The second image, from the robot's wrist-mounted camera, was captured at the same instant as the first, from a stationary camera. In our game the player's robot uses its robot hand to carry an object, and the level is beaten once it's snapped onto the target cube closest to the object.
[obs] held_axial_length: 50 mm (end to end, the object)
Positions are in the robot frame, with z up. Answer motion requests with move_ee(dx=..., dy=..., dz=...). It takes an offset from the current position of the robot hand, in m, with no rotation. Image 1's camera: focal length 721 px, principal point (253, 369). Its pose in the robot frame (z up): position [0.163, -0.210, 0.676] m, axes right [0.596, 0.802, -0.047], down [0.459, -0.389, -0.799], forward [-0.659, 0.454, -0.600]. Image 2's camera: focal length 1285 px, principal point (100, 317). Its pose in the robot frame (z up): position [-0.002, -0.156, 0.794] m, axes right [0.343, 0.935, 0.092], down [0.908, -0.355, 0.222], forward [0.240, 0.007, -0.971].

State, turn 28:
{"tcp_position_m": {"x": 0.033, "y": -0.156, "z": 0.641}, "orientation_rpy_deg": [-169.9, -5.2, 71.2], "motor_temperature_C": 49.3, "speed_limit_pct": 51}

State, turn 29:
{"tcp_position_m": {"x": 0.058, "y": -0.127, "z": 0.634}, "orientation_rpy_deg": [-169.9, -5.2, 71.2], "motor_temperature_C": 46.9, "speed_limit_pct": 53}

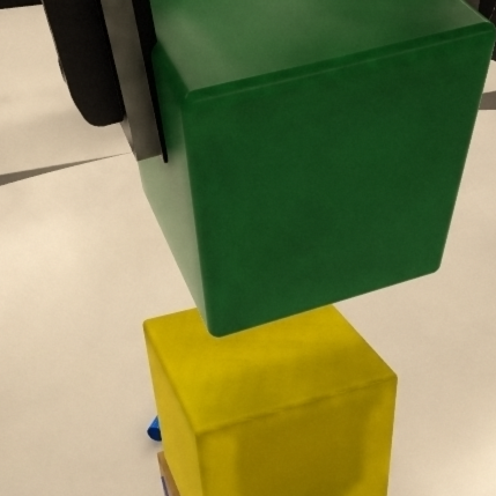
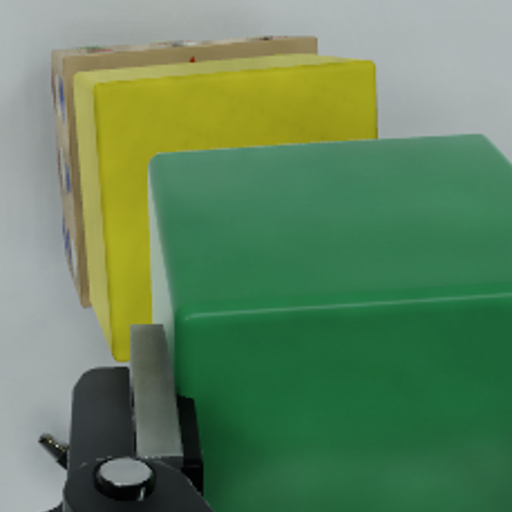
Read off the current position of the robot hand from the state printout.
{"x": 0.058, "y": -0.127, "z": 0.634}
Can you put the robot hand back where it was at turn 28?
move_ee(dx=-0.025, dy=-0.029, dz=0.007)
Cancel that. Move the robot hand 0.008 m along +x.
move_ee(dx=0.008, dy=0.000, dz=0.000)
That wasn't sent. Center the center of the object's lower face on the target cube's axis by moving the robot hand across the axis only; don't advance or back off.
move_ee(dx=-0.008, dy=-0.001, dz=0.000)
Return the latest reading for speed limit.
53%
